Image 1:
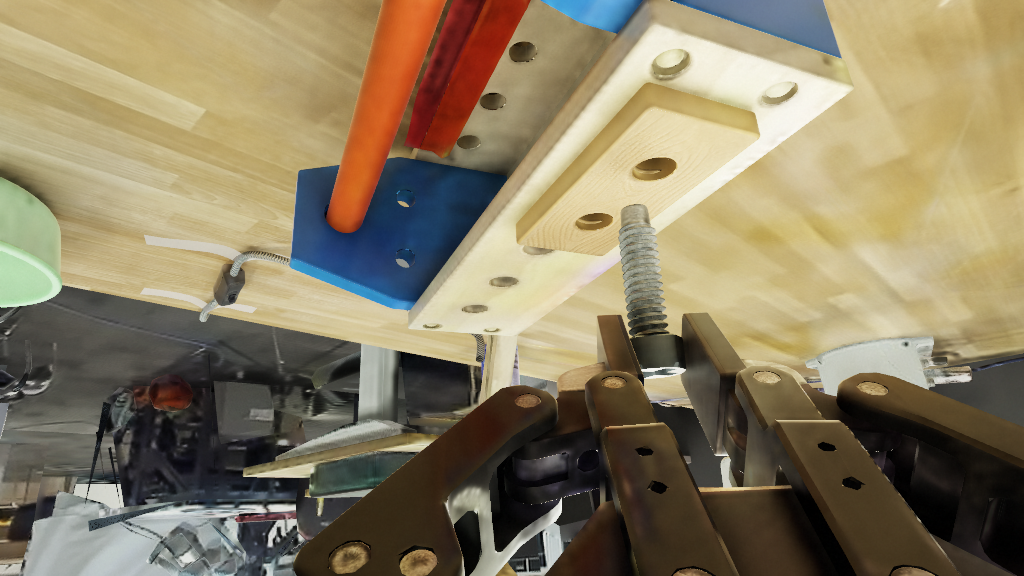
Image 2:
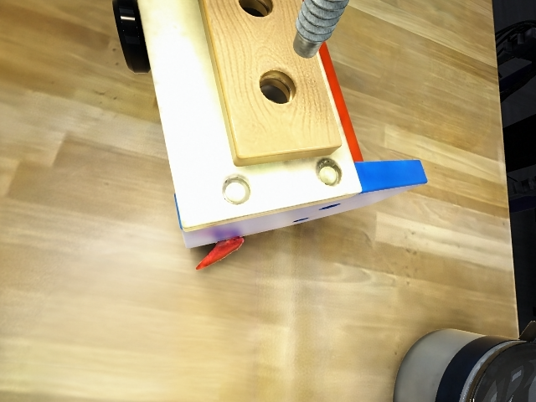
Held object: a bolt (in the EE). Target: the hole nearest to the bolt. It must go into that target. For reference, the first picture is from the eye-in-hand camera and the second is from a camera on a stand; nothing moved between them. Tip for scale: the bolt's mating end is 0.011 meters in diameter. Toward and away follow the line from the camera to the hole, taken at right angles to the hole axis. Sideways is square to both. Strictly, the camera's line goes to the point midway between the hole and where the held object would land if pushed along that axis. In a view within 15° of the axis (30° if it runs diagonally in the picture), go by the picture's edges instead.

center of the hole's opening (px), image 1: [654, 170]
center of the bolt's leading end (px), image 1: [633, 208]
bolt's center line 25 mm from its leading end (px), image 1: [643, 286]
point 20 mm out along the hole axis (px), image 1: [664, 227]
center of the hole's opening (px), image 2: [277, 86]
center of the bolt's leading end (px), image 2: [304, 48]
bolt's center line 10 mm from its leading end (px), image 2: [316, 21]
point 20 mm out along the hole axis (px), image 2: [298, 43]
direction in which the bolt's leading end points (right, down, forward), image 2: [-0.23, 0.28, 0.93]
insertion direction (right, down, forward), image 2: [-0.26, 0.23, 0.94]
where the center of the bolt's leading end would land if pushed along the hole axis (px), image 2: [291, 74]
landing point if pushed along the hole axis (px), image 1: [628, 174]
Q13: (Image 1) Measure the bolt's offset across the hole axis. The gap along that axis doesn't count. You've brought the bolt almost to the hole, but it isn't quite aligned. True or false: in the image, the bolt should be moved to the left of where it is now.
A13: False
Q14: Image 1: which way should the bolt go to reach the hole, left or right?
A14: right
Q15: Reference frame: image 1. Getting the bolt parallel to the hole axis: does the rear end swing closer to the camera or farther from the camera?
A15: closer
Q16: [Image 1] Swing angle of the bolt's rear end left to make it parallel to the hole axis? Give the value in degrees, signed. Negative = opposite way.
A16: -1
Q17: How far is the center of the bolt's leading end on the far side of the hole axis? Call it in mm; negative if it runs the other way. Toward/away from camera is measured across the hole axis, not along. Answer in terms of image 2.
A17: 8
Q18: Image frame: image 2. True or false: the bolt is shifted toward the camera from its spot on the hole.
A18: False
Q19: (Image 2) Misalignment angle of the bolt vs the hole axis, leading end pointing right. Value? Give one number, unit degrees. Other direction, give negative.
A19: 3
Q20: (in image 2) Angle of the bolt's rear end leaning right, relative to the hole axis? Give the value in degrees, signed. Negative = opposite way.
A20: -3
